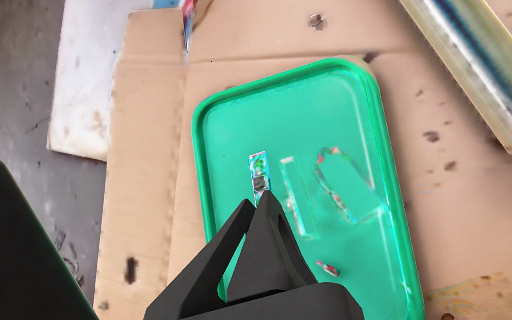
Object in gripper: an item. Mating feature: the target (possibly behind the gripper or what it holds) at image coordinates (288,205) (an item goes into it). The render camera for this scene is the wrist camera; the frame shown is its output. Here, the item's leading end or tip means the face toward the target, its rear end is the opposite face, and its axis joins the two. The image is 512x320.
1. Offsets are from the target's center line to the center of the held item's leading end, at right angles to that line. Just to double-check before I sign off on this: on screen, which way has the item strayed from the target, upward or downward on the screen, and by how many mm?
Upward, 8.6 mm
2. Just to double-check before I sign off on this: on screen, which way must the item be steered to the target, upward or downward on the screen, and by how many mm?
Downward, 8.6 mm
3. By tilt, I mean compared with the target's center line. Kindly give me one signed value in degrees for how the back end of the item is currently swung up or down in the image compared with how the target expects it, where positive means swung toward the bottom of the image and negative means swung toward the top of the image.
-16.9°
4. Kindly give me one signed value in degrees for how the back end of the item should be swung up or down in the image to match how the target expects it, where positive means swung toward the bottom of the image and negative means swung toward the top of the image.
+16.9°
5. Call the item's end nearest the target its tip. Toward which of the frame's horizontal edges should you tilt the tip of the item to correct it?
Toward the top edge
